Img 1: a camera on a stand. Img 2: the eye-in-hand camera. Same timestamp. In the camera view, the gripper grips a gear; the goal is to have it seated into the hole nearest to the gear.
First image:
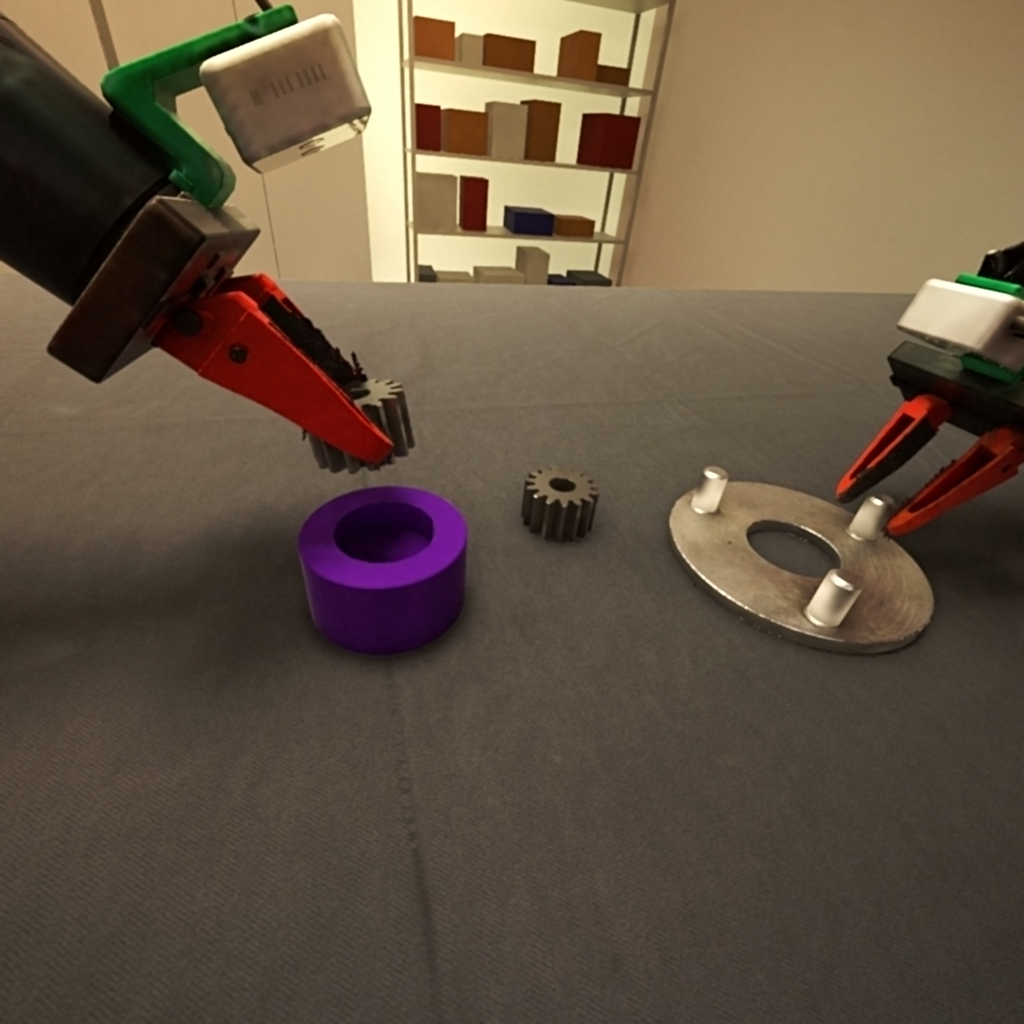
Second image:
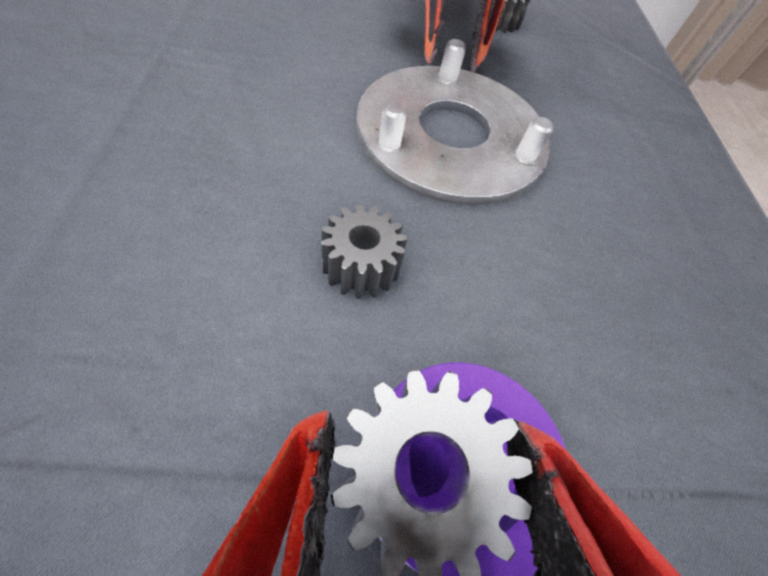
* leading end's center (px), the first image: (366, 451)
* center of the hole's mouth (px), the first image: (385, 530)
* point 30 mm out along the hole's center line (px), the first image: (380, 470)
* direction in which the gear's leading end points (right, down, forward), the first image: [0.09, 0.85, 0.52]
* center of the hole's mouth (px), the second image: (472, 463)
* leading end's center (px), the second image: (421, 465)
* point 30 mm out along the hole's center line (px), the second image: (507, 450)
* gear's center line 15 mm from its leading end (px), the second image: (426, 468)
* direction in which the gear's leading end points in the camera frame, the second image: [0.00, 0.38, 0.93]
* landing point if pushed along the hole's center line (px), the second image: (404, 473)
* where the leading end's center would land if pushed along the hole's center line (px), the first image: (371, 501)

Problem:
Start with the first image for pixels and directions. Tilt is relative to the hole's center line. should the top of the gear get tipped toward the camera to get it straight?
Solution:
yes

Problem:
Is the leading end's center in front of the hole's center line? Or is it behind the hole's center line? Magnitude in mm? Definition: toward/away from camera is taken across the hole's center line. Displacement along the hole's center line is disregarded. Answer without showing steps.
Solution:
behind, 22.8 mm

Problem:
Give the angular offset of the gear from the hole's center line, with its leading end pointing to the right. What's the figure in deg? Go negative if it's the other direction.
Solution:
9

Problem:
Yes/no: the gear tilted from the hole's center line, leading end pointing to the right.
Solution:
yes

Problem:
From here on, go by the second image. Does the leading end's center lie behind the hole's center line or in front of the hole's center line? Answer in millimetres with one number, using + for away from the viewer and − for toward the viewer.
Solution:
-22.9

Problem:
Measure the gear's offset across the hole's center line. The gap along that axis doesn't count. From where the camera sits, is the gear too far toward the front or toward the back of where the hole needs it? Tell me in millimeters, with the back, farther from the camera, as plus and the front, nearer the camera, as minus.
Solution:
-22.9 mm
